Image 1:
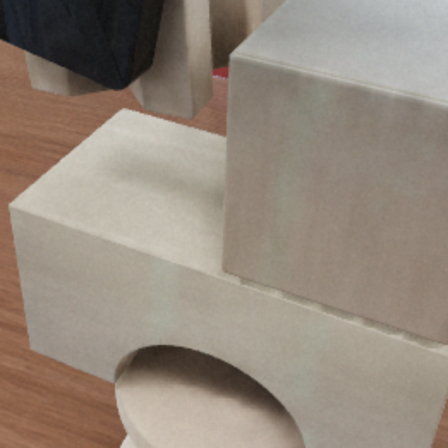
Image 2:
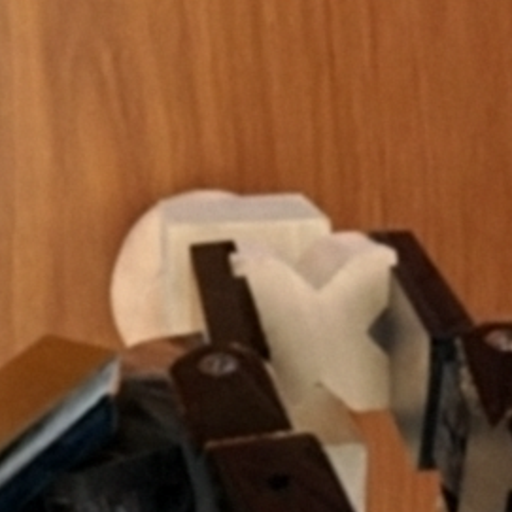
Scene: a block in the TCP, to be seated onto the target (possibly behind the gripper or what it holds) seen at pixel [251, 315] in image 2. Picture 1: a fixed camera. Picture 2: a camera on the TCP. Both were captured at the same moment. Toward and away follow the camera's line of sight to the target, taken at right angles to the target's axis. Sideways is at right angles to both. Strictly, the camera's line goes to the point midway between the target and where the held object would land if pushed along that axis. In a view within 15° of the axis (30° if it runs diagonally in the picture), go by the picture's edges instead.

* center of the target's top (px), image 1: [171, 180]
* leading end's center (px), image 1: [154, 67]
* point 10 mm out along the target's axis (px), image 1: [170, 121]
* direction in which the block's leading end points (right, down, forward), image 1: [0.01, 0.86, 0.51]
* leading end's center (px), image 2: [290, 307]
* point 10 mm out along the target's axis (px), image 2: [258, 331]
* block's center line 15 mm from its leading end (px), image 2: [306, 324]
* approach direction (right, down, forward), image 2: [0.01, -0.09, 1.00]
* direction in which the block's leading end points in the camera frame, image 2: [-0.01, 0.00, 1.00]
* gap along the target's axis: 14.6 mm
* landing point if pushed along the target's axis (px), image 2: [278, 285]
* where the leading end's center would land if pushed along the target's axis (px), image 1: [155, 153]
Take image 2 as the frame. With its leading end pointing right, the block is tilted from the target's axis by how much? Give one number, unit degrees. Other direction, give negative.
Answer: -3
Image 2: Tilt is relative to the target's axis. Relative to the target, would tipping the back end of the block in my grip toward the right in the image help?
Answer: No
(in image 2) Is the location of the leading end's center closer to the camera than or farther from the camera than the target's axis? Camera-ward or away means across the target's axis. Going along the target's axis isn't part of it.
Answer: closer
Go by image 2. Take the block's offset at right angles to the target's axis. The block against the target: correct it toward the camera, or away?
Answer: away
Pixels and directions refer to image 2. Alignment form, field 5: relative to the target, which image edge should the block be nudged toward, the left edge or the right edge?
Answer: Left edge
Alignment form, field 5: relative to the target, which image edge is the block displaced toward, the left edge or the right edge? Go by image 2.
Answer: Right edge
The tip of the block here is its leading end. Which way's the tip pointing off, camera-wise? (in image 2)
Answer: Away from the camera.
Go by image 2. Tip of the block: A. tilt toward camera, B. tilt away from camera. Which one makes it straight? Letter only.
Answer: A
